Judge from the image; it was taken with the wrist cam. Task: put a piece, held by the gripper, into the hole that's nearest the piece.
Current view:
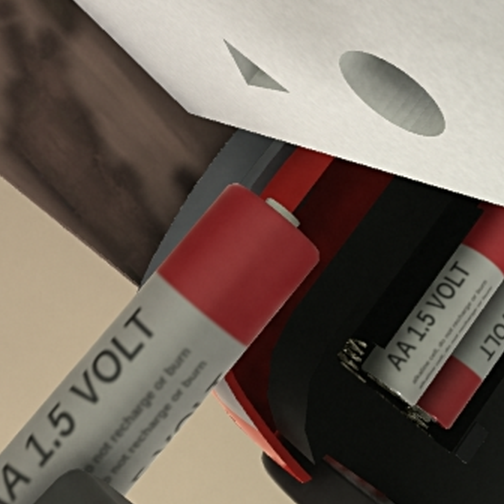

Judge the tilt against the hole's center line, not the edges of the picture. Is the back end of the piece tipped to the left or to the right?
left

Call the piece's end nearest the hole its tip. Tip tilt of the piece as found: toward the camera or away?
As found, the tip is tilted 3° toward the camera.

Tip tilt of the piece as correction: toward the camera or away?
As correction, the tip should be tilted 3° away from the camera.

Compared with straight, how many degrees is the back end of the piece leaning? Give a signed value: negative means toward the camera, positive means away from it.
+3°

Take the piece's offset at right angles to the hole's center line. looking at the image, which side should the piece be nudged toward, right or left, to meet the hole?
right

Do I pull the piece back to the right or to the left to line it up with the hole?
right
